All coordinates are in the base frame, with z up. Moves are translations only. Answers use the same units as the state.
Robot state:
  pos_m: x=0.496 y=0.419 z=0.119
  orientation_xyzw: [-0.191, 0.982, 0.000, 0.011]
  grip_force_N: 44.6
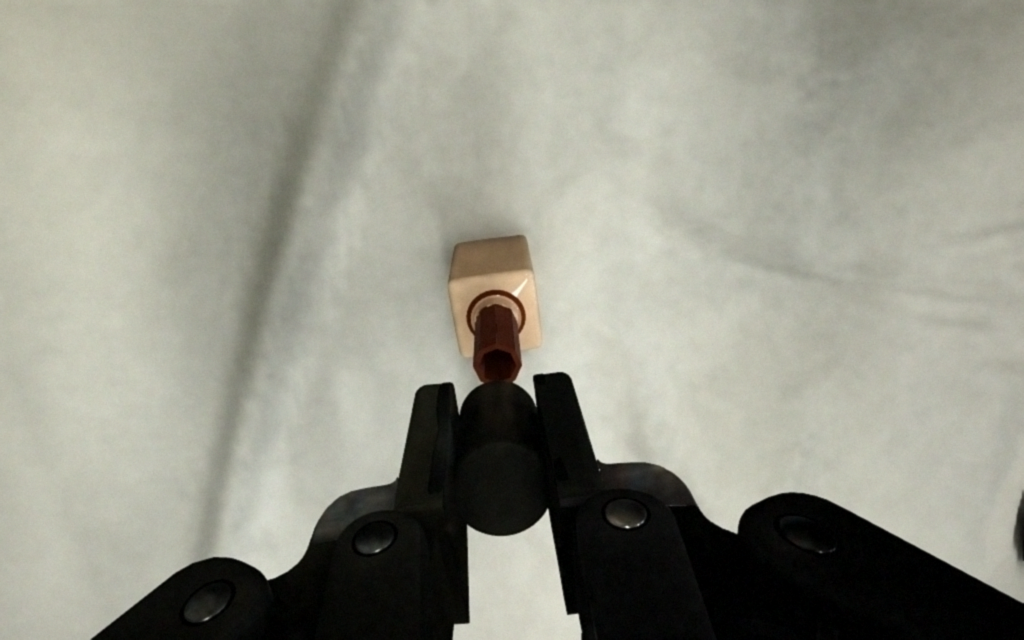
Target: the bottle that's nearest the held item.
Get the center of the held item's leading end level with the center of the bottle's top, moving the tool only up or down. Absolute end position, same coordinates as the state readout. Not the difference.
x=0.496 y=0.419 z=0.090
